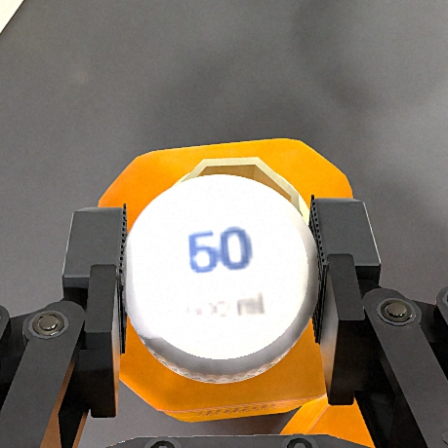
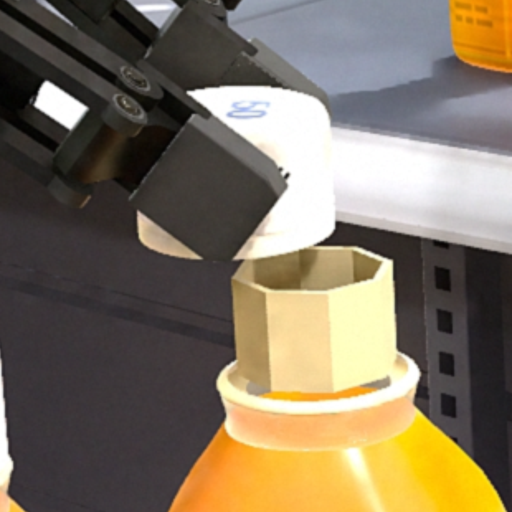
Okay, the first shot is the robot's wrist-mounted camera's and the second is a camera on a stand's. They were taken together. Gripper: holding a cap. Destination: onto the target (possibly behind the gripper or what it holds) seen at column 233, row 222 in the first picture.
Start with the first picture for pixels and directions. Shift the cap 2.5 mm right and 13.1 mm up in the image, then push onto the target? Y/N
Yes. It's already straight, so go ahead.
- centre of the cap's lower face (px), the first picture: (219, 289)
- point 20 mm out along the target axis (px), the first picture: (234, 198)
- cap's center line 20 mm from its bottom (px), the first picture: (220, 270)
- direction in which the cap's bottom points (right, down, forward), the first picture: [-0.02, 0.29, 0.96]
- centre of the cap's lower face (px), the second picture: (237, 230)
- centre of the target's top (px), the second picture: (312, 269)
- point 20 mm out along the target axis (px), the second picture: (305, 151)
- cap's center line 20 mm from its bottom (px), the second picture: (230, 113)
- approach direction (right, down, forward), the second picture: [0.05, 0.95, 0.30]
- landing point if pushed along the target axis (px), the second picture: (238, 262)
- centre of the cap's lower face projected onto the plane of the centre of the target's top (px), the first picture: (219, 293)

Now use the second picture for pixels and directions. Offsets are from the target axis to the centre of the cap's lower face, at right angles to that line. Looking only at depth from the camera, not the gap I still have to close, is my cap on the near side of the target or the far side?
It's on the far side.

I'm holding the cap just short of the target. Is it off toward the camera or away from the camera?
It's off away from the camera.

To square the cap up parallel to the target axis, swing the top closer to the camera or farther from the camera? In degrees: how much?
farther, 1°
